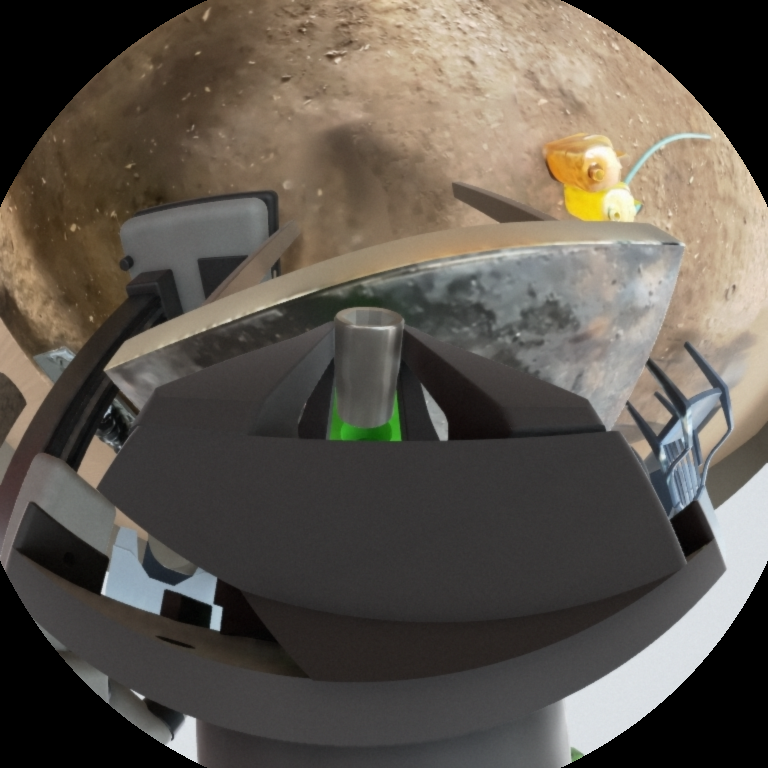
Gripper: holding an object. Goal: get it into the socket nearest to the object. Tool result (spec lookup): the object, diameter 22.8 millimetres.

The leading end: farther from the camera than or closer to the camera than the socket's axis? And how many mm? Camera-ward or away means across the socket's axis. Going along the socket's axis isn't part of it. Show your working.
Leading end at [365, 411], socket at [366, 432]
Gap along the axis ≈ 25.3 mm
Pushed straight in, it lands at [366, 446]
Its miss has a component of 14.5 px closer to the camera
Scale that way ≈ 1.79 px/mm
Offset = 14.5 / 1.79 = 8.1 mm
So: 8.1 mm closer

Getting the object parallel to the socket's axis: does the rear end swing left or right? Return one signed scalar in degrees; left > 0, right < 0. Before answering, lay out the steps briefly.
Leading end at [365, 411]
30 mm back along its center line: [368, 338]
If it were straight, that would be at [363, 350]
The difference has a component of 5.3 px right
At about 3.09 px/mm, that's 5.3 / 3.09 = 1.7 mm
Its rear end leans asin(1.7 / 30) = 3° that way, so its leading end points left
So: +3

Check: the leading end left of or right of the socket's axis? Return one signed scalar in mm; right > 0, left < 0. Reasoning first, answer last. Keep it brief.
Leading end at [365, 411], socket at [366, 432]
Gap along the axis ≈ 25.3 mm
Pushed straight in, it lands at [366, 446]
Its miss has a component of 0.6 px left
Scale that way ≈ 2.17 px/mm
Offset = 0.6 / 2.17 = 0.3 mm
So: -0.3

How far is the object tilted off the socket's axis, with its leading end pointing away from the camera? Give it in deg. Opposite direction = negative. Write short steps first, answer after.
If it were straight, the object would be seen about 39° from end-on
It's seen about 54° from end-on
Its rear end leans 54 - 39 = 15° farther from the camera, so its leading end points closer to the camera
So: -15
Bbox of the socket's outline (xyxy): [340, 411, 392, 454]
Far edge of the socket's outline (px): [365, 411]
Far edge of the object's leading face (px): [364, 395]
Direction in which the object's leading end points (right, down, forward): [-0.07, 0.86, 0.51]
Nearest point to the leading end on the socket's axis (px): [365, 395]
